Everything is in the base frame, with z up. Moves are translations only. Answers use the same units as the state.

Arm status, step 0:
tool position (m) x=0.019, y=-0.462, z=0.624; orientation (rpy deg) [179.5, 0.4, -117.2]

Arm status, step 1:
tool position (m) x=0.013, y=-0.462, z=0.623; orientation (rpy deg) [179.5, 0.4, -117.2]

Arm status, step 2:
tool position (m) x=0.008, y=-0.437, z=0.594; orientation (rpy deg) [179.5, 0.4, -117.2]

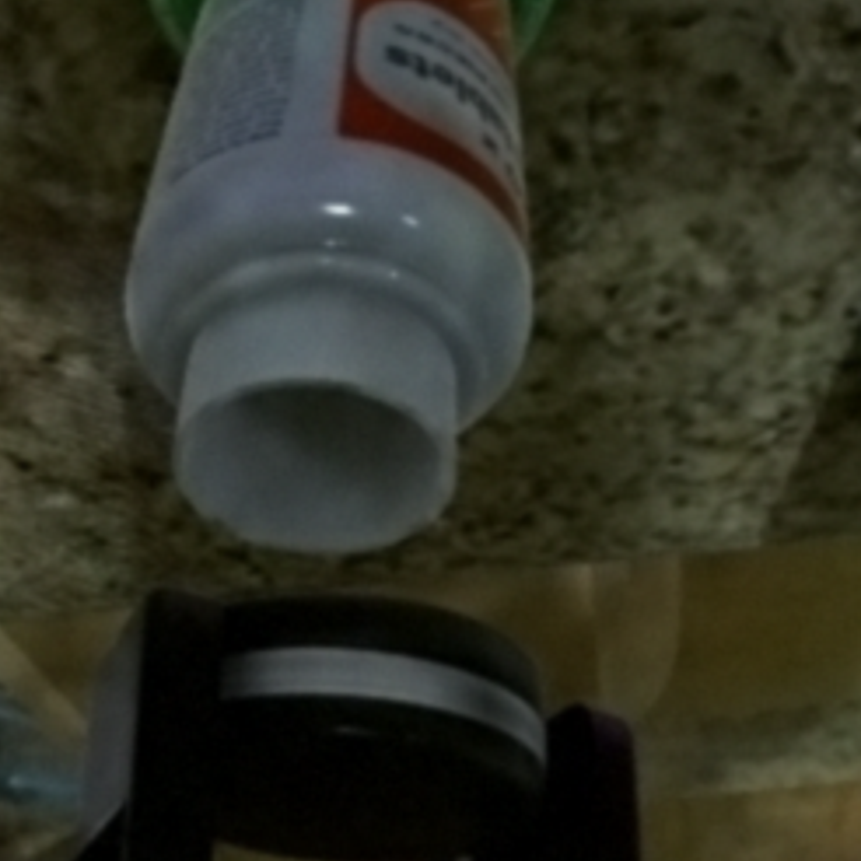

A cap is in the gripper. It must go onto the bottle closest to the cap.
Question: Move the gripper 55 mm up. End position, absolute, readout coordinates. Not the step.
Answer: x=0.008, y=-0.437, z=0.649
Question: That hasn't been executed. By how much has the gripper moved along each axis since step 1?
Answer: x=-0.005, y=0.025, z=-0.029
